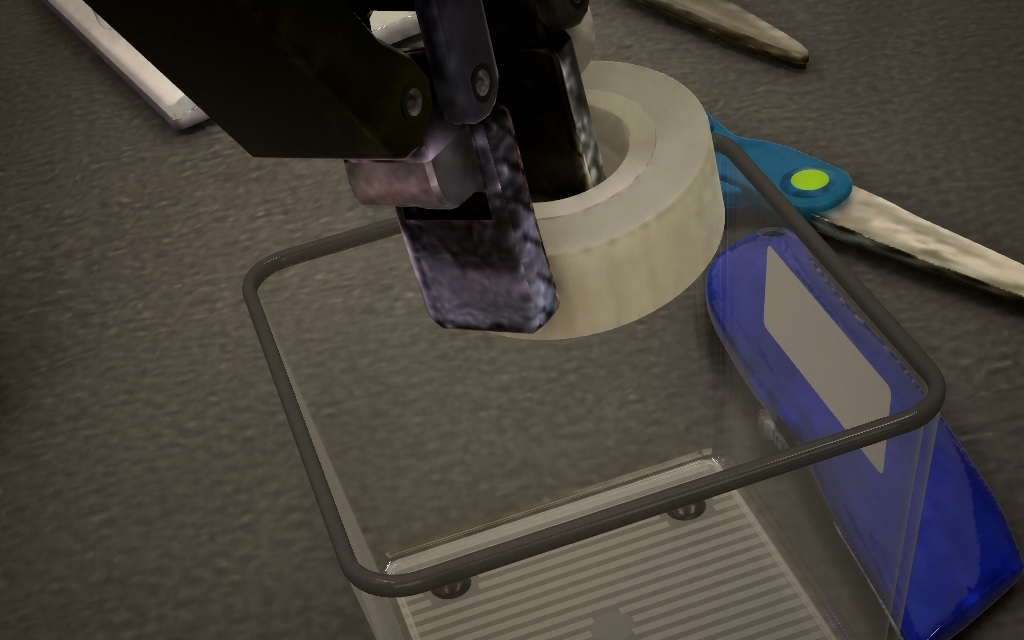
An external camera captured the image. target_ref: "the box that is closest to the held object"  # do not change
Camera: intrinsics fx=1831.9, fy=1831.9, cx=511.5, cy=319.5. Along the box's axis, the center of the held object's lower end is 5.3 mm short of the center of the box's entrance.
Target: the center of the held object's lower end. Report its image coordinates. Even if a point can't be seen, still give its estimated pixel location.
(574, 235)
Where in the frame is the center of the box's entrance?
(563, 323)
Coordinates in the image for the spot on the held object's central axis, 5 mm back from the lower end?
(568, 214)
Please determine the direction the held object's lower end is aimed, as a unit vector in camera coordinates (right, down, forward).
[0.21, 0.73, 0.65]
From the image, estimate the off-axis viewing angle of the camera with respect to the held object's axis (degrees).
51°
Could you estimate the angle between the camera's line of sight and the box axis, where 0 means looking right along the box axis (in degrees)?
54°
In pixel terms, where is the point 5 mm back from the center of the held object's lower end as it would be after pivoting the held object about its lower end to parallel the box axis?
(570, 212)
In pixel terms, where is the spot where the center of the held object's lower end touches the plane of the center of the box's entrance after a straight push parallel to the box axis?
(577, 260)
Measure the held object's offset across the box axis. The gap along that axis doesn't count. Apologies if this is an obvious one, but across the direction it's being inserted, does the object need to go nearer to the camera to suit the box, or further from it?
nearer
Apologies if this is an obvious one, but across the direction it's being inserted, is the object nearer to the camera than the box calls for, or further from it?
further
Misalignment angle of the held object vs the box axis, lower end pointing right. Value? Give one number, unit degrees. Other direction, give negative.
4
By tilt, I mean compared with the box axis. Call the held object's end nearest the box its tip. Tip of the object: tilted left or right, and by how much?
Right by 4°
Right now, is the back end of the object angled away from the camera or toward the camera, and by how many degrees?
Toward the camera, 6 degrees
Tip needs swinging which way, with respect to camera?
Toward the camera.
